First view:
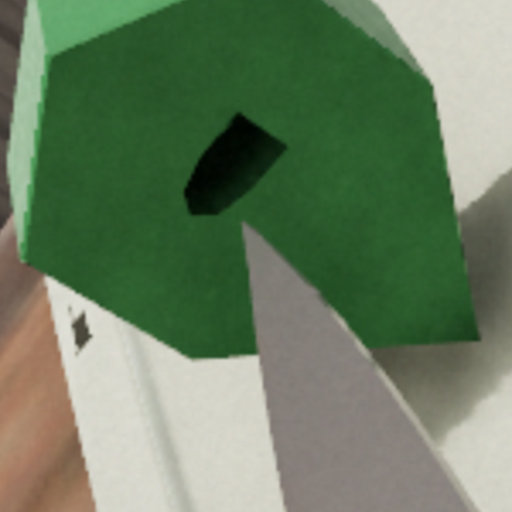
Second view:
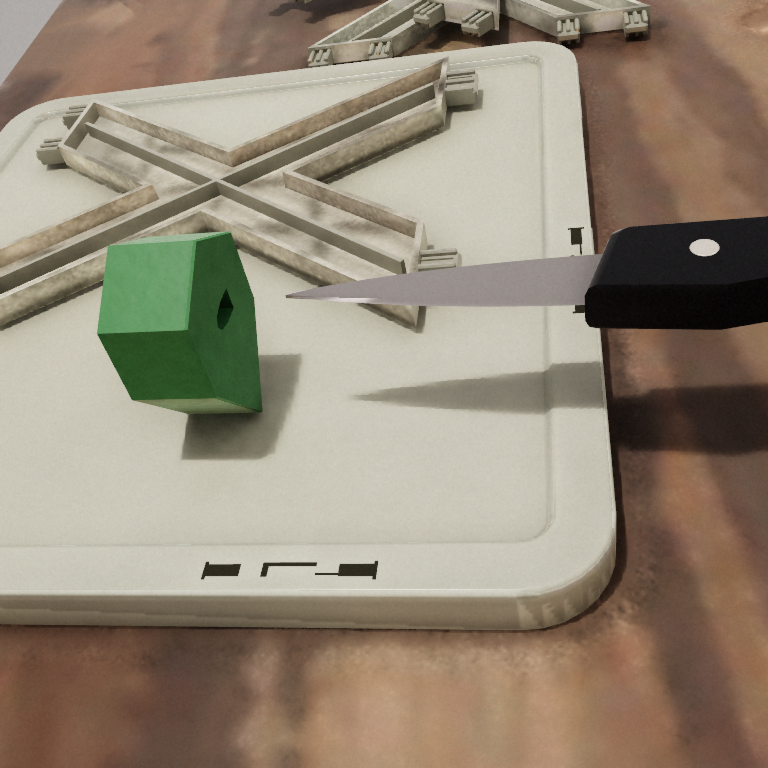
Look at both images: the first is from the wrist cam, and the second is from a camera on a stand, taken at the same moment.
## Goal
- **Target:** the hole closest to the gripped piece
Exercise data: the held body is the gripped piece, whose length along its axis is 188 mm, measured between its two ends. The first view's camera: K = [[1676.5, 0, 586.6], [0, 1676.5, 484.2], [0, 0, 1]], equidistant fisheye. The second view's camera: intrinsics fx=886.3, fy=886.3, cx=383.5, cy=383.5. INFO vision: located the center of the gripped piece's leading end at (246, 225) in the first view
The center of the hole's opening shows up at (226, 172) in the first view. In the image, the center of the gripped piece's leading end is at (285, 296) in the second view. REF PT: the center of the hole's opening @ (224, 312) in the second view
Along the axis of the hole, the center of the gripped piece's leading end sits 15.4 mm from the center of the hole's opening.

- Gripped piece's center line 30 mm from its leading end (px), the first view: (327, 434)
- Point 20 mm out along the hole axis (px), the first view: (268, 282)
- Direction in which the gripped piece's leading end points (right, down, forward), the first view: [-0.34, -0.59, 0.73]
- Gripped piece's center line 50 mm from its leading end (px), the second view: (506, 285)
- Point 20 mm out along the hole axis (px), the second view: (306, 308)
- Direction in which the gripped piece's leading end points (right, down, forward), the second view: [-0.97, 0.02, 0.23]
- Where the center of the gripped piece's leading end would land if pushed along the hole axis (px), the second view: (222, 299)
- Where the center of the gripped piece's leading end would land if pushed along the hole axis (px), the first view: (215, 144)

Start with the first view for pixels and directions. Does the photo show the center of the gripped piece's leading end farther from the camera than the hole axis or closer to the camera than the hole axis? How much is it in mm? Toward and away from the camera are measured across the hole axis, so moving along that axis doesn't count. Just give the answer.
Closer, 3.1 mm

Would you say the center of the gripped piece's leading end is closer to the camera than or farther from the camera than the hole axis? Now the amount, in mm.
Closer, 3.1 mm
